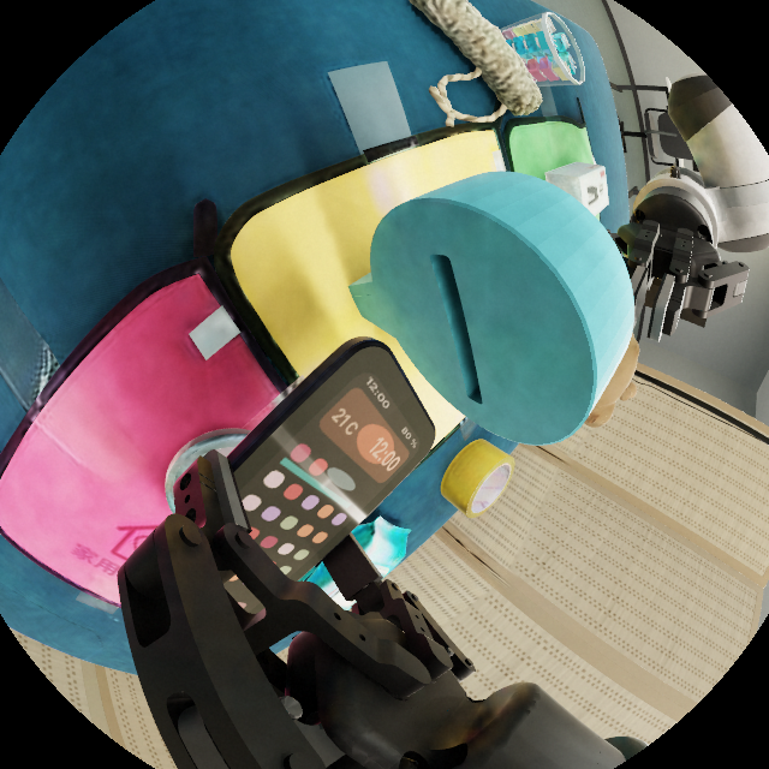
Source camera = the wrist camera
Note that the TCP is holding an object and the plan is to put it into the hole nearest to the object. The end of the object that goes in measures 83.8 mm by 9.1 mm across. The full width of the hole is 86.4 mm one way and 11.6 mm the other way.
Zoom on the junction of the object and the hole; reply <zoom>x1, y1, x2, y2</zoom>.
<zoom>130, 90, 550, 510</zoom>
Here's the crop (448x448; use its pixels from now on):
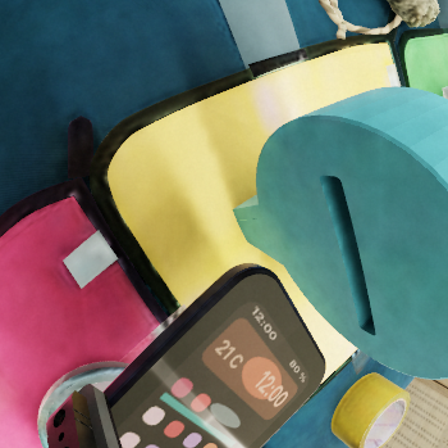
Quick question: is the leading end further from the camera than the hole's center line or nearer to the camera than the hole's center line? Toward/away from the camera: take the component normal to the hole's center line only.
further
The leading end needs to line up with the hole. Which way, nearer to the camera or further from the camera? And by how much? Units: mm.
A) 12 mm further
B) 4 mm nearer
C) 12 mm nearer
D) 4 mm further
C
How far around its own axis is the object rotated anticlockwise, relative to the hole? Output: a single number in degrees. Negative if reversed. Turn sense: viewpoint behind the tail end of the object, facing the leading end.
-1
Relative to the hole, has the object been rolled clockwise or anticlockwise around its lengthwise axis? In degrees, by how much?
1 degree clockwise
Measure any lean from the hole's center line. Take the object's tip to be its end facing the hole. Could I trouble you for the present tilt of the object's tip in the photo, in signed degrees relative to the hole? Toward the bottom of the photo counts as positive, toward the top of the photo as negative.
-6°
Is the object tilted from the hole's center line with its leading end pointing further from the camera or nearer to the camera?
nearer
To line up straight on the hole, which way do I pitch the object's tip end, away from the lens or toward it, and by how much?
Away from the lens, 4°
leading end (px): [300, 319]
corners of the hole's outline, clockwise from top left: [318, 174], [339, 177], [376, 337], [359, 328]
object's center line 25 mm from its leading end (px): [260, 361]
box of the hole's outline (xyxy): [318, 174, 376, 337]
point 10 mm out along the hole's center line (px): [338, 279]
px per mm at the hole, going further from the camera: 1.2
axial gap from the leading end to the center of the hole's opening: 31 mm
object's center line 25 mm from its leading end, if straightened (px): [257, 356]
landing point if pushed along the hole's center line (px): [347, 279]
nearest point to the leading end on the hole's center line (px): [303, 308]
